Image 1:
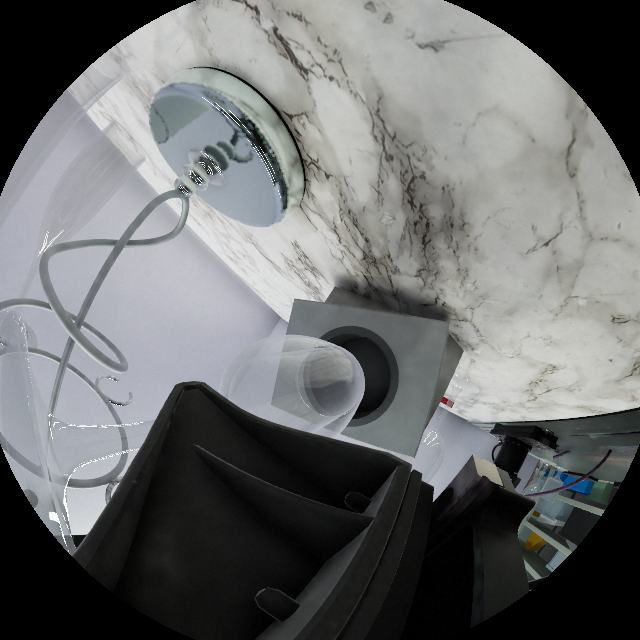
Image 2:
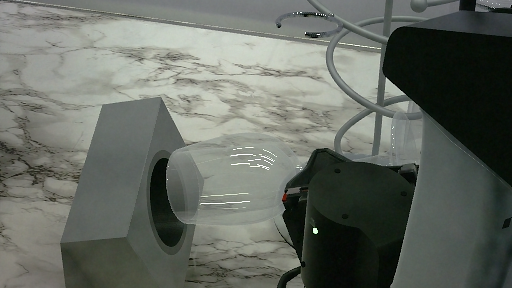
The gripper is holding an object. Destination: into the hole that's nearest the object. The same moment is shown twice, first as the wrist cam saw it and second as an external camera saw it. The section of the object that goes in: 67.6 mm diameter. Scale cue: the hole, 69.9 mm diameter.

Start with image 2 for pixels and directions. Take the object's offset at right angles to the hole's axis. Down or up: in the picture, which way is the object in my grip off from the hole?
up

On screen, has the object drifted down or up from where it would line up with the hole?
Up

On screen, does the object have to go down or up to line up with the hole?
Down

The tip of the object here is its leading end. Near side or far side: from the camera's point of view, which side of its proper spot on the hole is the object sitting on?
Far side

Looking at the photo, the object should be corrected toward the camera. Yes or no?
Yes

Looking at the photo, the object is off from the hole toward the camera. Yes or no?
No

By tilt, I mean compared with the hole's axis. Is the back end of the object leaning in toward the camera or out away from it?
toward

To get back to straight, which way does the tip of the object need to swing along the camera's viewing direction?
Toward the camera

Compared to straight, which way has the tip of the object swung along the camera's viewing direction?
Away from the camera
